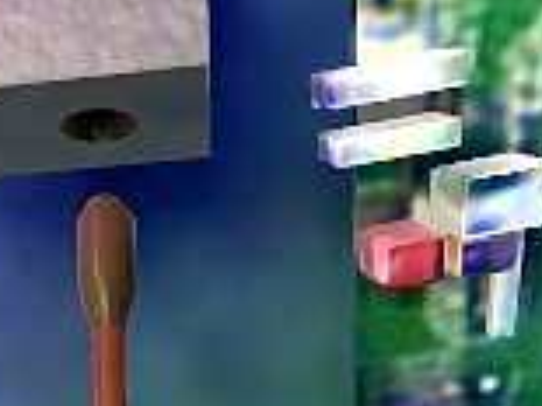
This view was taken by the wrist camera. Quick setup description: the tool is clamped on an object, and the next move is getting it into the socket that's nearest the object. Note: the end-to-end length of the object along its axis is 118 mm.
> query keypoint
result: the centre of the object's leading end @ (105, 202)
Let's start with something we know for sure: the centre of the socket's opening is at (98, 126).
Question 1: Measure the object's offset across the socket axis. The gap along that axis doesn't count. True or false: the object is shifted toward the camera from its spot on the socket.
True
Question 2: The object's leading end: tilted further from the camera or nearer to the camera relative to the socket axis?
Further
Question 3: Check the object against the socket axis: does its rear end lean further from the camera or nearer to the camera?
Nearer
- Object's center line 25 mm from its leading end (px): (109, 361)
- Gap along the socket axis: 1.24 cm
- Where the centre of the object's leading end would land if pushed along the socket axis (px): (102, 119)
